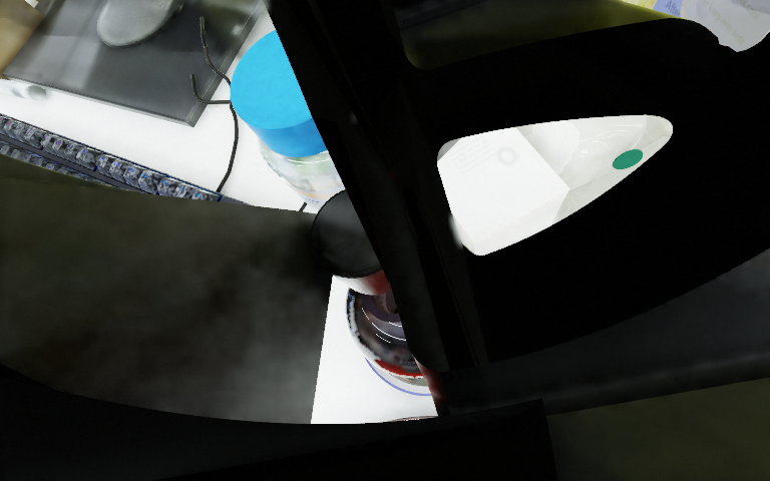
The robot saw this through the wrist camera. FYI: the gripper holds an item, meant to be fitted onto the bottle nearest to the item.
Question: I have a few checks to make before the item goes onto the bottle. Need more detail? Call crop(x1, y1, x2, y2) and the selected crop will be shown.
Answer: crop(260, 140, 490, 370)
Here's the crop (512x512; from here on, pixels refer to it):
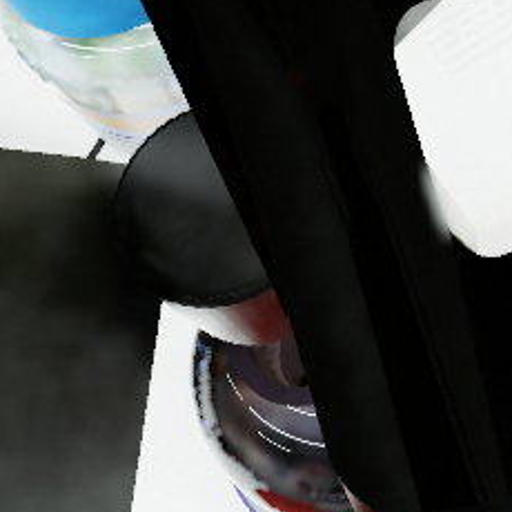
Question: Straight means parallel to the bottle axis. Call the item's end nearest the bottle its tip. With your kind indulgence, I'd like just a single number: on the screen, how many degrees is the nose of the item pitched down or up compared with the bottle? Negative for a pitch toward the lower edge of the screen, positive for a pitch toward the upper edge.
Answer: -2°
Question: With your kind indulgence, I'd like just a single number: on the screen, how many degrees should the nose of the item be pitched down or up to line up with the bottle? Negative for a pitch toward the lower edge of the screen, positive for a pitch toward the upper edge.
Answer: +2°
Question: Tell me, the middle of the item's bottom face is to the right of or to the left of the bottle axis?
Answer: Left
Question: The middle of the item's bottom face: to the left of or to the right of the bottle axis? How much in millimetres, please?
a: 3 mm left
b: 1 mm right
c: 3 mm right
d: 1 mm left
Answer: a
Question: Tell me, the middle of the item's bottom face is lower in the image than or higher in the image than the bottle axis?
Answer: Higher
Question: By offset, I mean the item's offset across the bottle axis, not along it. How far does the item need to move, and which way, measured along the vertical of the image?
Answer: 9 mm toward the bottom
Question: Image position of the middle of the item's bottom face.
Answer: (261, 251)
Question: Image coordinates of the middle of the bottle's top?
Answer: (298, 329)
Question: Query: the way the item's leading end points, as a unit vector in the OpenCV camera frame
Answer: [0.24, 0.35, 0.90]
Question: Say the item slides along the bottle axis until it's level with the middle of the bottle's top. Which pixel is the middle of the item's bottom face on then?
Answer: (277, 270)
